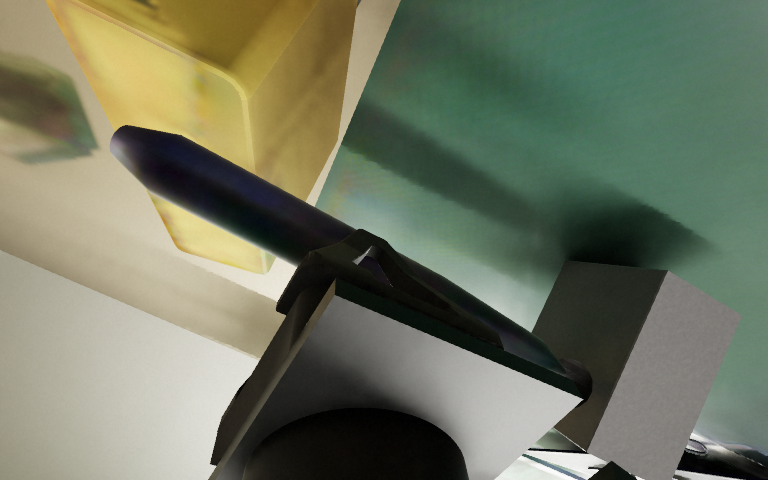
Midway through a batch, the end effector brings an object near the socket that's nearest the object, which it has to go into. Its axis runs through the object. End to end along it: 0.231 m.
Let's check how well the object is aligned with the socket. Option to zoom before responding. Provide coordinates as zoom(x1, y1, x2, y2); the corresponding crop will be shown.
zoom(500, 300, 640, 440)
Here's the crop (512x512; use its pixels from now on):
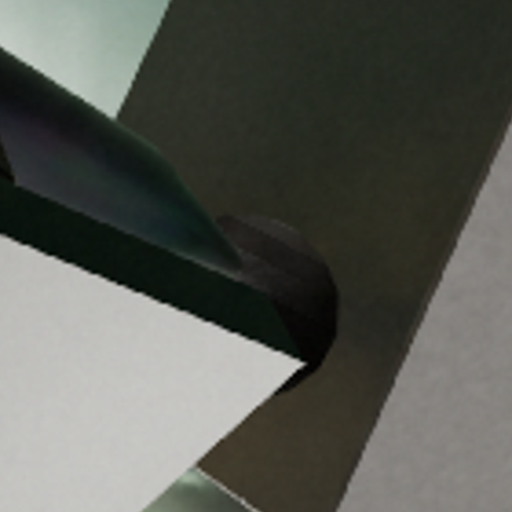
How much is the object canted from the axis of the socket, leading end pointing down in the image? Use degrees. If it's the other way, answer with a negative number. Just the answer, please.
0
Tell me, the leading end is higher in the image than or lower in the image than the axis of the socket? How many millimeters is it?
Higher, 4.3 mm
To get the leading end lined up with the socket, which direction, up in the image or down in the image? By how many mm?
Down, 4.3 mm
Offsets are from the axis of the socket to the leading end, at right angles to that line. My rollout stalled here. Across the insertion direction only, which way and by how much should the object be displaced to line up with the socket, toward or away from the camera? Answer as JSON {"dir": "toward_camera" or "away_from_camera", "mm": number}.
{"dir": "away_from_camera", "mm": 2.3}
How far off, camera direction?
2.3 mm too close to the camera.
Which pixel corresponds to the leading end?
(223, 261)
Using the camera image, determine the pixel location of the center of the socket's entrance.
(238, 302)
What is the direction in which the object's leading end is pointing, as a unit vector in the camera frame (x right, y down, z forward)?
[0.87, 0.47, 0.18]
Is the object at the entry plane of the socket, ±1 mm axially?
No
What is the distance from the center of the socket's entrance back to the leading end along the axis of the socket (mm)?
6.6 mm
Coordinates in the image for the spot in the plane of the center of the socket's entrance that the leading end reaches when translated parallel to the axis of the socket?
(261, 280)
